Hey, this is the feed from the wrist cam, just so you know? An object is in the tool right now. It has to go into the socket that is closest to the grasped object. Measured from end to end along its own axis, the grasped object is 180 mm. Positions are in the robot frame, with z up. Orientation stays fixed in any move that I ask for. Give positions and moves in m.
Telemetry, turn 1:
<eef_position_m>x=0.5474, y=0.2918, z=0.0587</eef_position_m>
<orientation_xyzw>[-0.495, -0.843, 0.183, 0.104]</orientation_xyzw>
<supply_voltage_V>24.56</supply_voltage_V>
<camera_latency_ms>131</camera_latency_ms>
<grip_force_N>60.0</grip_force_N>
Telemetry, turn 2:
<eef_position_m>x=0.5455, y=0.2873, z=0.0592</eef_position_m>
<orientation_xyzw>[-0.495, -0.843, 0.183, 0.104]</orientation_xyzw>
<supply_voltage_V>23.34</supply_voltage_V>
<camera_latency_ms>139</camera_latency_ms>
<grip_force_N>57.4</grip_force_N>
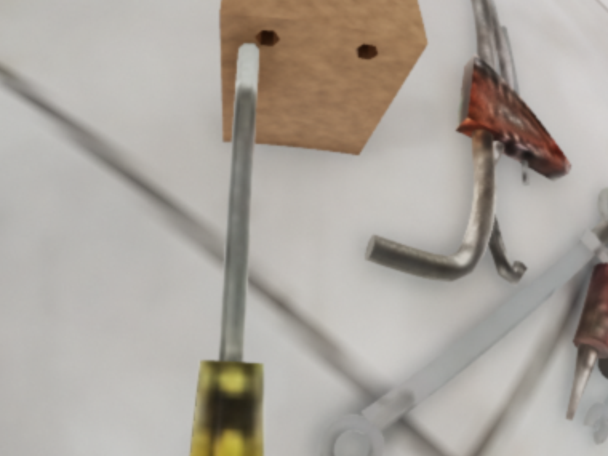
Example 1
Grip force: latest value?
57.4 N

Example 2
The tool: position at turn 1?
x=0.5474, y=0.2918, z=0.0587
